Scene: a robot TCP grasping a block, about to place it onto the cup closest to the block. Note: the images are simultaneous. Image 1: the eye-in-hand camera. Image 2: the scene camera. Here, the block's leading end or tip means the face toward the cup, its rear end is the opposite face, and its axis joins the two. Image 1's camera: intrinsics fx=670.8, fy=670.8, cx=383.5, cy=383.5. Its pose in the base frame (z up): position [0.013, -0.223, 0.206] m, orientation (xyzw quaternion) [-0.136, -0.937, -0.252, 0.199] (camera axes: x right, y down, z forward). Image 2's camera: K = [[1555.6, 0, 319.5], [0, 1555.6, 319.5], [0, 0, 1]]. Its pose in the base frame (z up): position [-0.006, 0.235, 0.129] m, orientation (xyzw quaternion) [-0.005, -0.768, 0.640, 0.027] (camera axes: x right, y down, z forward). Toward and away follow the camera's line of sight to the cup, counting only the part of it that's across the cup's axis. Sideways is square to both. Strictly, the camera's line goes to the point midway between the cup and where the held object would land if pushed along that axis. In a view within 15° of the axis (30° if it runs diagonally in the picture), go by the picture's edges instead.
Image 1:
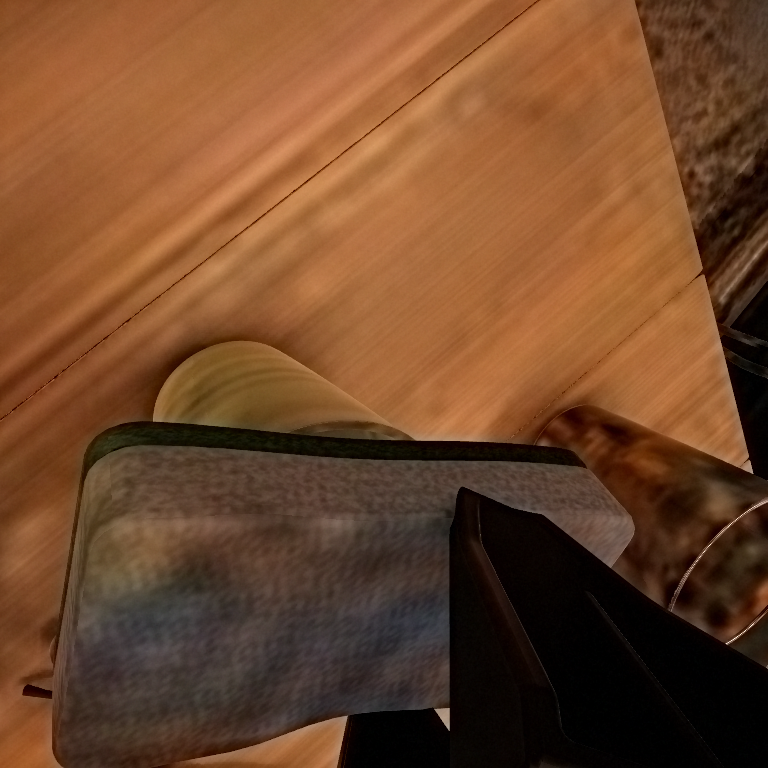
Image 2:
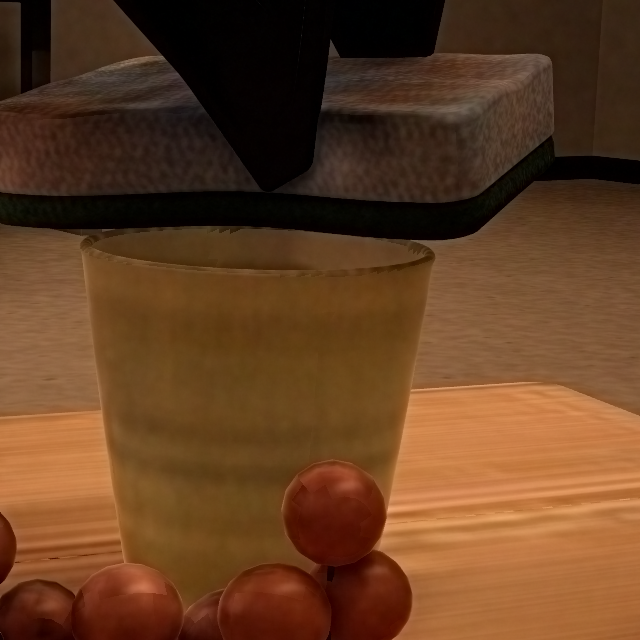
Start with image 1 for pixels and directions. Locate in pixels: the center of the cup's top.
(317, 558)

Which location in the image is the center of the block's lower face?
(338, 550)

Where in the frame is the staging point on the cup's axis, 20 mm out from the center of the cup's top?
(349, 612)

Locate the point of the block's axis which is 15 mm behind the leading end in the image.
(358, 602)

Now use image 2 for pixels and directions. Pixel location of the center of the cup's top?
(258, 244)

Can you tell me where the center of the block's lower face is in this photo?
(274, 193)

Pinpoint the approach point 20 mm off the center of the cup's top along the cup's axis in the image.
(260, 152)

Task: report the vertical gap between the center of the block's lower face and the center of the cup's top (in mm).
10.2

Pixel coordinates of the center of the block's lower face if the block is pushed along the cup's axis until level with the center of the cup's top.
(273, 239)

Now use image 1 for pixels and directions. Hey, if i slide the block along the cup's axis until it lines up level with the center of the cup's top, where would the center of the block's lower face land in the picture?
(321, 524)

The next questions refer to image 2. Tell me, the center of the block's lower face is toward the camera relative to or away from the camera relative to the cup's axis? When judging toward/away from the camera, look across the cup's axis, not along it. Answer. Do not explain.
away

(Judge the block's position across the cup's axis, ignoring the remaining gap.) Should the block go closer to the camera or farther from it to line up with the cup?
Closer

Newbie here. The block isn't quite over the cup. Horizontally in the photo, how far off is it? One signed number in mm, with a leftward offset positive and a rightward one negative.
-3.2 mm

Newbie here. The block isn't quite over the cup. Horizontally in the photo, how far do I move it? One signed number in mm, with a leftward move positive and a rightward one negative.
+3.2 mm

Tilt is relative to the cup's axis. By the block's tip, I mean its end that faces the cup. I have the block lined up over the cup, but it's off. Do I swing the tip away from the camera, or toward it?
Toward the camera.

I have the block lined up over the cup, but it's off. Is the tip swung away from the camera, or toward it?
Away from the camera.
